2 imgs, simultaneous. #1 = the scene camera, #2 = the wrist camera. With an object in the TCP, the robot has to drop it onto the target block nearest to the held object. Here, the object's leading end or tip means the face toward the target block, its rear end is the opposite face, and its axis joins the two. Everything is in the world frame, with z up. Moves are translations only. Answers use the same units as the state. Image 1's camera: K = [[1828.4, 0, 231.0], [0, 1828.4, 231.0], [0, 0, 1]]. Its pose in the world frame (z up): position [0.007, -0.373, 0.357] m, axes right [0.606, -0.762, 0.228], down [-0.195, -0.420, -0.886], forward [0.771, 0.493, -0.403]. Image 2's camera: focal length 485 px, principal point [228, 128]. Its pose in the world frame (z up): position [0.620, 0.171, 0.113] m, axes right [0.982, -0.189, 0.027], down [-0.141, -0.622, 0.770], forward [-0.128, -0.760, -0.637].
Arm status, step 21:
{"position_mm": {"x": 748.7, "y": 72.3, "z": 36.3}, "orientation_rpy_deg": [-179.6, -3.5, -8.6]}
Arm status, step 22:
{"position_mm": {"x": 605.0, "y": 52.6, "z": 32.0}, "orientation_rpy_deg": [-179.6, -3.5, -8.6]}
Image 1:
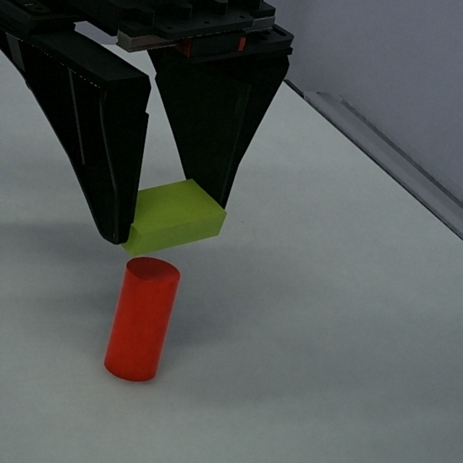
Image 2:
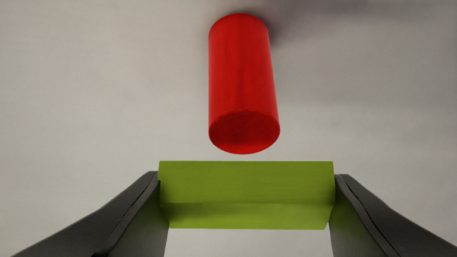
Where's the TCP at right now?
{"x": 605.0, "y": 52.6, "z": 32.0}
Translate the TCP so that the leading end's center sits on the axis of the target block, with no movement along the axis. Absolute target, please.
{"x": 605.0, "y": 50.1, "z": 32.0}
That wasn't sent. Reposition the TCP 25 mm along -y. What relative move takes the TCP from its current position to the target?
{"x": 0.0, "y": -25.0, "z": 0.0}
